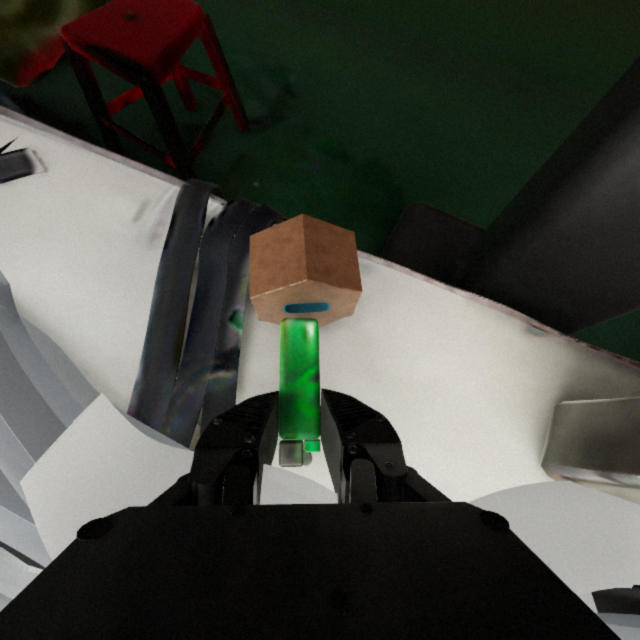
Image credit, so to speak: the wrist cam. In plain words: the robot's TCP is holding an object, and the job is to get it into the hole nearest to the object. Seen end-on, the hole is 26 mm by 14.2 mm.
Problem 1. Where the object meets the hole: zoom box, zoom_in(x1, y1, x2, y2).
zoom_in(200, 270, 420, 490)
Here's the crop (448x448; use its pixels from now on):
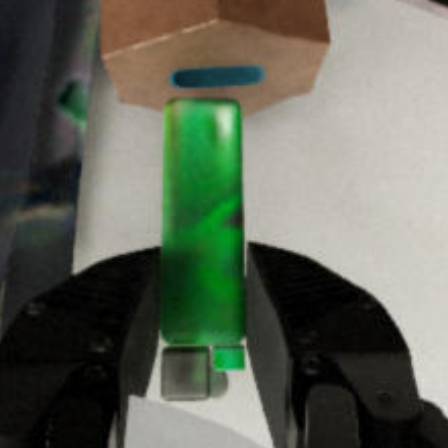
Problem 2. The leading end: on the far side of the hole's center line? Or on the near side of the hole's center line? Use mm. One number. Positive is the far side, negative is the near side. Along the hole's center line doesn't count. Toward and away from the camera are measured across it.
2.5
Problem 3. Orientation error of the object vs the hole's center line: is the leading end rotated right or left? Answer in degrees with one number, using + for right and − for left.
4
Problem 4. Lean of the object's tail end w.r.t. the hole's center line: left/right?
left
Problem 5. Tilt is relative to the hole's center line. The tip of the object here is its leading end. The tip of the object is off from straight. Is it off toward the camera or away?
toward
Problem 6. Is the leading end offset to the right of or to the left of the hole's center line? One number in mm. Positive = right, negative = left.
-4.7
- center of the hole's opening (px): (217, 77)
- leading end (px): (203, 100)
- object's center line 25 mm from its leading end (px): (201, 183)
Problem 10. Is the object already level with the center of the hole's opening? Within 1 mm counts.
no
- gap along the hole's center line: 6.0 mm
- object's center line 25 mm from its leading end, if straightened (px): (207, 182)
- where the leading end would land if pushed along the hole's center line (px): (201, 81)
